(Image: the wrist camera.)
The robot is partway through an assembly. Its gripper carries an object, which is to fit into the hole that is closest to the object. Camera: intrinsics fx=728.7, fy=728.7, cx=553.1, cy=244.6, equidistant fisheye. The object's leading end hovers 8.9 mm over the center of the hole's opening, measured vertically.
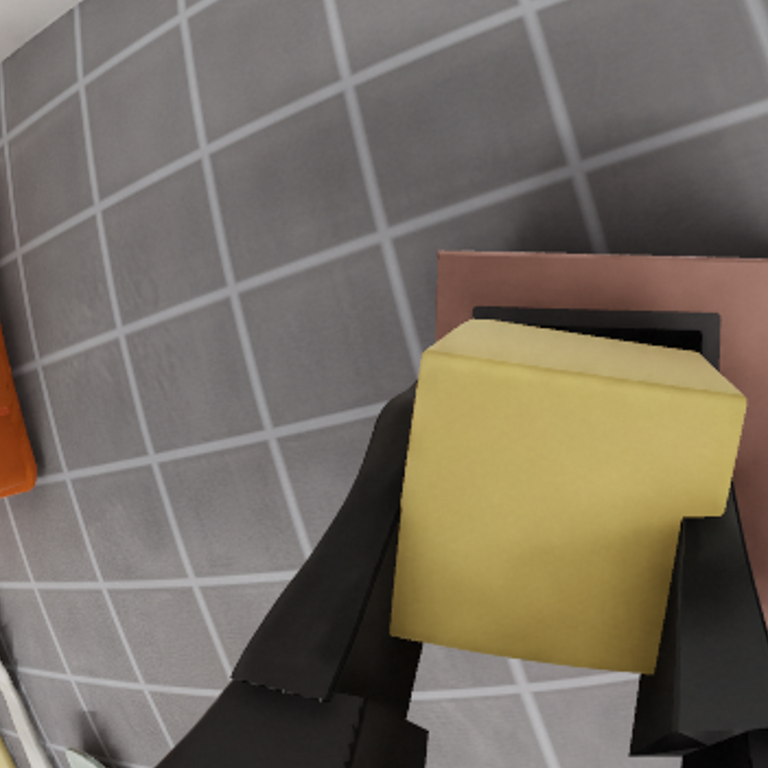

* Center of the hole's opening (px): [588, 434]
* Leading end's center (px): [566, 445]
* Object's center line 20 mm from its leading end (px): [561, 487]
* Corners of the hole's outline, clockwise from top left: [487, 320], [703, 330], [690, 544], [484, 522]
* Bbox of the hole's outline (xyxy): [484, 320, 703, 544]
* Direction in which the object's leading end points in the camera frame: [0.05, 0.01, 1.00]
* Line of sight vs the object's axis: 15°
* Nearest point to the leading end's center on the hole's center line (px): [576, 448]
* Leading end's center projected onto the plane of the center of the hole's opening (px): [578, 431]

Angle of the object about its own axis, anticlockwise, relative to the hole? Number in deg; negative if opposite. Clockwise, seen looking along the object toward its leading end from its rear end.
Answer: -8

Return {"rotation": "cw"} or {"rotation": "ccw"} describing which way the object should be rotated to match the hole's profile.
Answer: {"rotation": "ccw"}

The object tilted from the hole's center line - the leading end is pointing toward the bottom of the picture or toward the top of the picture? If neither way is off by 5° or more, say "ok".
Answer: ok

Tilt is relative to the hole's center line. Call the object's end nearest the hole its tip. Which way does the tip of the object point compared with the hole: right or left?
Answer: Left

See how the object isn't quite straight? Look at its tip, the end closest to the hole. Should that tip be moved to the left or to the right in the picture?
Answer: Right
